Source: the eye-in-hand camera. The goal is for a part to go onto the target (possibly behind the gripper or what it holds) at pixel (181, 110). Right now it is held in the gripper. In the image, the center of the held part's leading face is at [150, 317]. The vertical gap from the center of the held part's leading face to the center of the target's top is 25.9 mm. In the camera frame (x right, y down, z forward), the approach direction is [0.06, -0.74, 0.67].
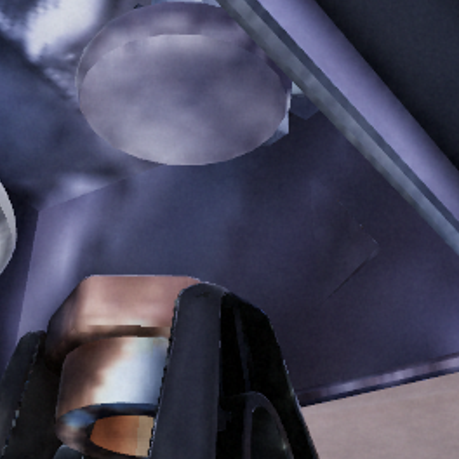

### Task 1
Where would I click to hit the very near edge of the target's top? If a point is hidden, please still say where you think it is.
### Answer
[186, 38]

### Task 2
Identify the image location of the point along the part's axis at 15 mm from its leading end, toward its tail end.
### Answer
[141, 428]

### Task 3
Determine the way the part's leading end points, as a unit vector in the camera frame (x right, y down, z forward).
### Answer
[0.07, -0.74, 0.67]

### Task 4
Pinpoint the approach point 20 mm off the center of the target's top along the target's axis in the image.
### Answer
[175, 230]

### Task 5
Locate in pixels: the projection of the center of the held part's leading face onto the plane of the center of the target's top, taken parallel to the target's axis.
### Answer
[161, 162]

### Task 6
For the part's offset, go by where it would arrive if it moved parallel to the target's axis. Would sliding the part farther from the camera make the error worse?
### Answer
Yes

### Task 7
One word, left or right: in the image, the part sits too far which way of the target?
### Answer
left

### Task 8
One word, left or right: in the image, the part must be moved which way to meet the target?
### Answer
right
